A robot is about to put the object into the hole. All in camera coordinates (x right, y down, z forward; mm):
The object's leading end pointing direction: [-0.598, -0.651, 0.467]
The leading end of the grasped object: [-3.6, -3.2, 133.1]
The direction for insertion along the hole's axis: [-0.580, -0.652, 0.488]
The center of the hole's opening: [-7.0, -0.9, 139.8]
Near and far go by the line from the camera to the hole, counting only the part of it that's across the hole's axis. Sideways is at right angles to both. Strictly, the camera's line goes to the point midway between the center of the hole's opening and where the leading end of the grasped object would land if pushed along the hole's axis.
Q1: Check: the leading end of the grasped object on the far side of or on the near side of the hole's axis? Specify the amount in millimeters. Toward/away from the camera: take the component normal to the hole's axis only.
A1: near side, 5.7 mm
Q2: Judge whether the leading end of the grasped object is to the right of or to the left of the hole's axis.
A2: right
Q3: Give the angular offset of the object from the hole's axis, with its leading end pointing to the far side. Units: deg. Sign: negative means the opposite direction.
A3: -1.4
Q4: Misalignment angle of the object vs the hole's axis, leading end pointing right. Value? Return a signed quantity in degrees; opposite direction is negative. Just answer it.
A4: -0.8
